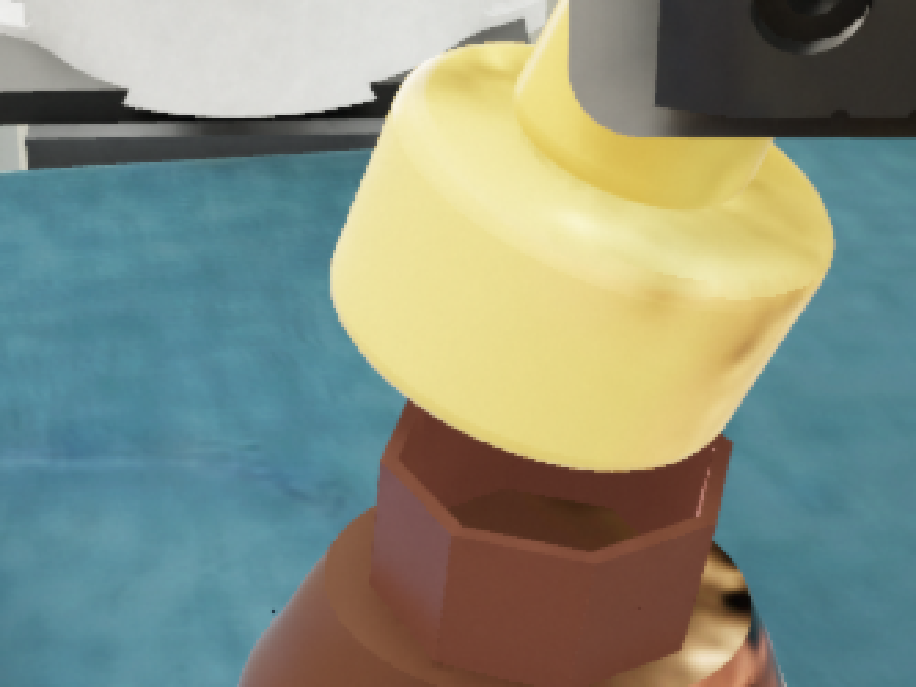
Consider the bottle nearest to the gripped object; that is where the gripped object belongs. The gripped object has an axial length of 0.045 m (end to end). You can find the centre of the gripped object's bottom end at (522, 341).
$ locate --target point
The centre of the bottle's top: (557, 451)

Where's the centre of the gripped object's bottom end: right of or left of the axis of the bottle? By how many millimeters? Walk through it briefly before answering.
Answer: Leading end at (522, 341), bottle at (557, 451)
Gap along the axis ≈ 8.3 mm
Pushed straight on, it lands at (510, 421)
Its miss has a component of 51.3 px left
Scale that way ≈ 11.85 px/mm
Offset = 51.3 / 11.85 = 4.3 mm
So: Left, 4.3 mm

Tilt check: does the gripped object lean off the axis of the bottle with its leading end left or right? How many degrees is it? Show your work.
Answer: Leading end at (522, 341)
10 mm back along its center line: (574, 241)
If it were straight, that would be at (538, 235)
The difference has a component of 36.8 px right
At about 12.87 px/mm, that's 36.8 / 12.87 = 2.9 mm
Its tail end leans asin(2.9 / 10) = 17° that way, so its leading end points left
So: Left, 17 deg

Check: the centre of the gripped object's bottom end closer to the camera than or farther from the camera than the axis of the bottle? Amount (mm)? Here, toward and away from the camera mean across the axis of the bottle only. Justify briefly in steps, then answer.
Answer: Leading end at (522, 341), bottle at (557, 451)
Gap along the axis ≈ 8.3 mm
Pushed straight on, it lands at (510, 421)
Its miss has a component of 25.1 px farther from the camera
Scale that way ≈ 6.7 px/mm
Offset = 25.1 / 6.7 = 3.7 mm
So: Farther, 3.7 mm
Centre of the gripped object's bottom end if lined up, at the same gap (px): (571, 370)
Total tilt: 17 deg
